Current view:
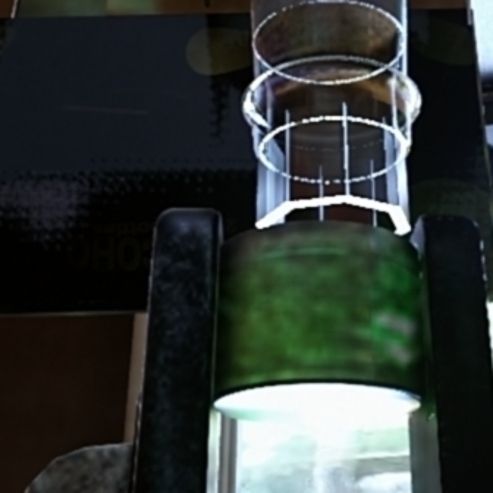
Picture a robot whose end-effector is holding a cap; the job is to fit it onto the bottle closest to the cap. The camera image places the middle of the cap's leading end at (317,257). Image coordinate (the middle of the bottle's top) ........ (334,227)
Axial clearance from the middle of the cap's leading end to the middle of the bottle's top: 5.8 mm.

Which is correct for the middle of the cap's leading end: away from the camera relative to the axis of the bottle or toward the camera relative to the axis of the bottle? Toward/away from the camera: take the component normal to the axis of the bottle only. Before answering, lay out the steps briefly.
Leading end at (317,257), bottle at (334,227)
Gap along the axis ≈ 5.8 mm
Pushed straight on, it lands at (316,214)
Its miss has a component of 13.6 px toward the camera
Scale that way ≈ 2.88 px/mm
Offset = 13.6 / 2.88 = 4.7 mm
Answer: toward
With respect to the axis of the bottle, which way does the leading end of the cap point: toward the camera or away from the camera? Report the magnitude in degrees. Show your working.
If it were straight, the cap would be seen about 70° from end-on
It's seen about 71° from end-on
Its rear end leans 71 - 70 = 1° away from the camera, so its leading end points toward the camera
Answer: toward, 1°
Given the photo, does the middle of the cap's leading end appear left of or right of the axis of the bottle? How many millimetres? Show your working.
Leading end at (317,257), bottle at (334,227)
Gap along the axis ≈ 5.8 mm
Pushed straight on, it lands at (316,214)
Its miss has a component of 17.5 px left
Scale that way ≈ 7.59 px/mm
Offset = 17.5 / 7.59 = 2.3 mm
Answer: left, 2.3 mm
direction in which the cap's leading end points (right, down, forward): [-0.01, -0.84, 0.54]
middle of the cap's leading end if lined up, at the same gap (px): (335,269)
